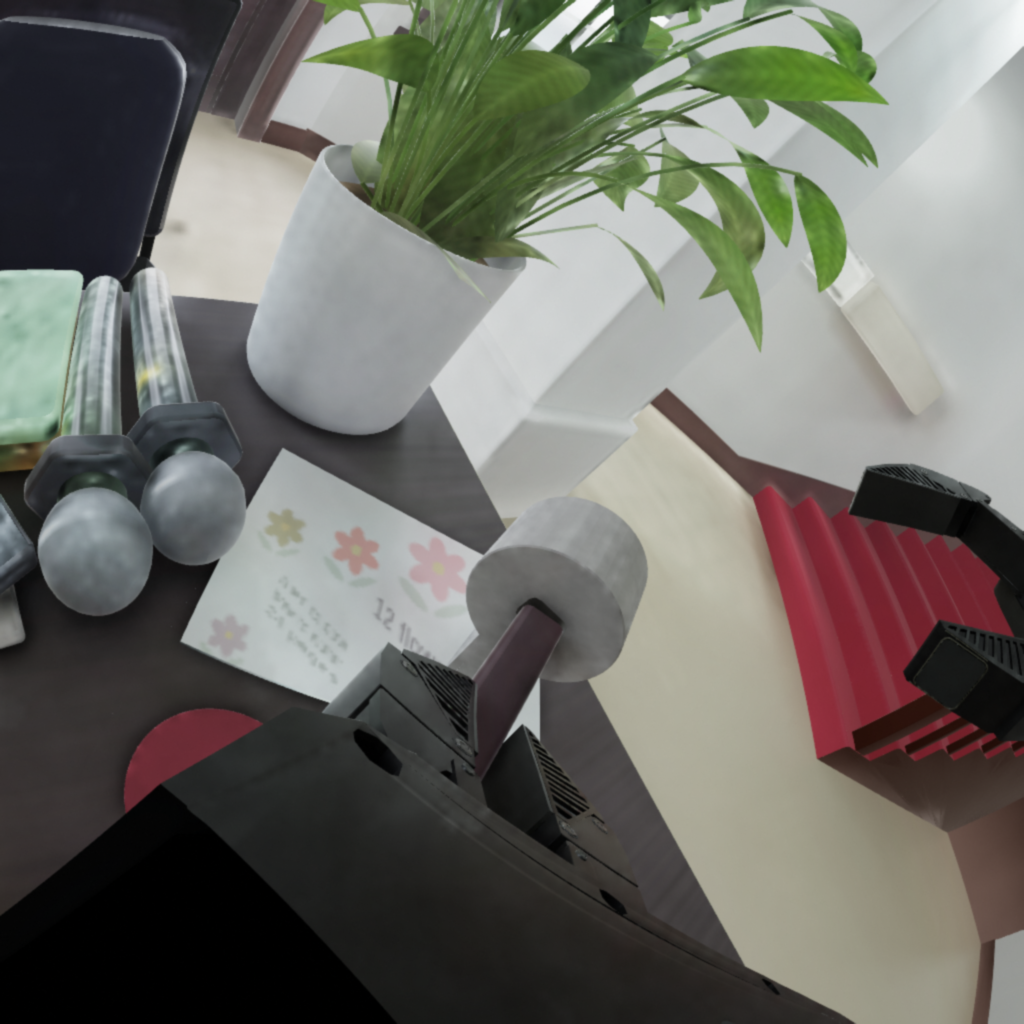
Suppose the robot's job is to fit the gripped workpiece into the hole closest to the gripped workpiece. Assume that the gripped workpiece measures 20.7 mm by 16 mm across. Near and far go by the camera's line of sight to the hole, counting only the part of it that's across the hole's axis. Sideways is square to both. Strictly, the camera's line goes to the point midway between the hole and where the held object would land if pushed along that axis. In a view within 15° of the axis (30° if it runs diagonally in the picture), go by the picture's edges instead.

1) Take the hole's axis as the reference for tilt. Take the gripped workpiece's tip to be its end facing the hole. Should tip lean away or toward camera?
toward
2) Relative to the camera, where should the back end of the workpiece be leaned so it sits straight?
Away from the camera
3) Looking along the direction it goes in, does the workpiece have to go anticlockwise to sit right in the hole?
No
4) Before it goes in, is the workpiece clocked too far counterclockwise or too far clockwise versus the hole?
counterclockwise
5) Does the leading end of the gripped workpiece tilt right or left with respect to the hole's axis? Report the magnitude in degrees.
0 degrees
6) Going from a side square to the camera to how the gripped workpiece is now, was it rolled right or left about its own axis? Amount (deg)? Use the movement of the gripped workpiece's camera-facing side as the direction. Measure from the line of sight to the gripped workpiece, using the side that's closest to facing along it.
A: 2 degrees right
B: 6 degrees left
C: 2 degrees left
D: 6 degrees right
D
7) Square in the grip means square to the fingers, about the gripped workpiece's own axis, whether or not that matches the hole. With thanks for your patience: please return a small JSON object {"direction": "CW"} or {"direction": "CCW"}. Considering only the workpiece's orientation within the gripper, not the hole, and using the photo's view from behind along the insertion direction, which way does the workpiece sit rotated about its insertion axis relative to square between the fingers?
{"direction": "CCW"}
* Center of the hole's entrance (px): (541,620)
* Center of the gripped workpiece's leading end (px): (537,627)
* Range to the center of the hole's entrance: 23.2 cm
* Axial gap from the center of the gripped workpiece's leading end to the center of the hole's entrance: 5.6 mm
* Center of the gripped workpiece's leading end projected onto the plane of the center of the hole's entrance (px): (542,619)
